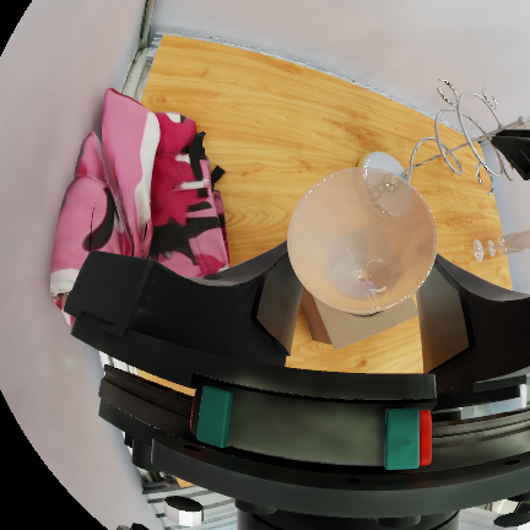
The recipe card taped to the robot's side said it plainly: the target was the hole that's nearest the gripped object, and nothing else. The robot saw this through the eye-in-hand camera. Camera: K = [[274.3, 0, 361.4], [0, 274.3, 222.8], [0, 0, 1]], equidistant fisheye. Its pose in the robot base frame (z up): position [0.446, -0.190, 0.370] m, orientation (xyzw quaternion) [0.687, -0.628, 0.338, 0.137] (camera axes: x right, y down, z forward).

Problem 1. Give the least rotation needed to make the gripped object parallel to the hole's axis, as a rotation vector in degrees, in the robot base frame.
[0, 0, 0]

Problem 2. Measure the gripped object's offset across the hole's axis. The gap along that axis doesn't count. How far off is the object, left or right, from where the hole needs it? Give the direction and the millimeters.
2.2 mm left

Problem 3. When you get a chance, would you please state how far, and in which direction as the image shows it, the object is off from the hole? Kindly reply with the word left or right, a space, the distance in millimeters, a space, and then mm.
left 2.2 mm

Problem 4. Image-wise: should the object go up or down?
Down

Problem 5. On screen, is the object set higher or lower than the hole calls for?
higher

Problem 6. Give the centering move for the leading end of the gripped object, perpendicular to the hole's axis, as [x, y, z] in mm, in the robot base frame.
[-3.1, -1.7, 1.4]

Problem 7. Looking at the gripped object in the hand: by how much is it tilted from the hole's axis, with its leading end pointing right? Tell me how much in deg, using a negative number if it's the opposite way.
0

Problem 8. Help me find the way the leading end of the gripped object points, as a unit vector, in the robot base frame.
[0.00, -0.64, -0.77]

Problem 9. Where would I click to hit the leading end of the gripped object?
[362, 283]

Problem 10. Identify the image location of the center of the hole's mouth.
[364, 287]

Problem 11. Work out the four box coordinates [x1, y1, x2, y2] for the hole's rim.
[334, 258, 393, 317]

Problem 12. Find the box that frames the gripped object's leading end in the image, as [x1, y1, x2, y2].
[330, 252, 393, 314]

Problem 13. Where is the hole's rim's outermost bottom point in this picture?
[364, 317]

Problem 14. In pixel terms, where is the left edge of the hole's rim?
[334, 287]

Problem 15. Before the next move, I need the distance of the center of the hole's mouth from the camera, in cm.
32.8 cm

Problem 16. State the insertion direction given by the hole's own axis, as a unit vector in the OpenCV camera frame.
[0.00, 0.29, 0.96]

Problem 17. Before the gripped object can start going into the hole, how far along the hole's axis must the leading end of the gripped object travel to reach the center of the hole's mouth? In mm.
Can't tell exactly from nearly end-on: about 17 to 51 mm. A look from the side would settle it.

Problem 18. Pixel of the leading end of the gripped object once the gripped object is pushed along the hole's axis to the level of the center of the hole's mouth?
[362, 284]

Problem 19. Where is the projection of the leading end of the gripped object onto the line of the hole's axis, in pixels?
[364, 286]

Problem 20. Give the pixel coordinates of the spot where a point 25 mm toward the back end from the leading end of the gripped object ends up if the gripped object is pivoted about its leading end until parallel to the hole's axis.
[362, 281]
